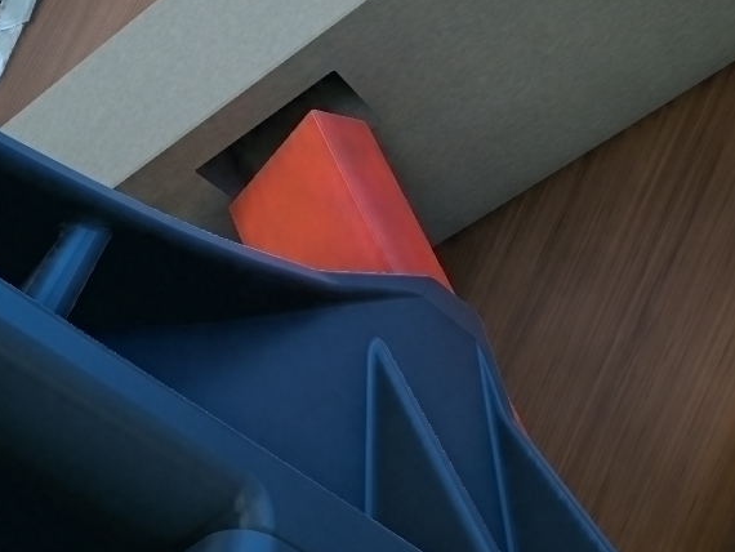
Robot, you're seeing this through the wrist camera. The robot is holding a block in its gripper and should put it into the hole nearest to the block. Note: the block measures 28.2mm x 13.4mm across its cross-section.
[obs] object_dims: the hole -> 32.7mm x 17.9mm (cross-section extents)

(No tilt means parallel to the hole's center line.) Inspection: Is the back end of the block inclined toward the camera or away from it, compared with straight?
The back end is inclined 9° away from the camera.

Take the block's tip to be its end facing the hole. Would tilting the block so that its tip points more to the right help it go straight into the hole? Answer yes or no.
yes

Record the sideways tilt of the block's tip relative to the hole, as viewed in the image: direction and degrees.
Left, 4°

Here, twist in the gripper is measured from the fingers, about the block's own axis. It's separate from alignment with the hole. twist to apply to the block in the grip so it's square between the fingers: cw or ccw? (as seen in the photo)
cw

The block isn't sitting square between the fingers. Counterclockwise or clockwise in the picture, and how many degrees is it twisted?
Counterclockwise, 7°

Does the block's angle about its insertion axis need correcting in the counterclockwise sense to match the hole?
No.
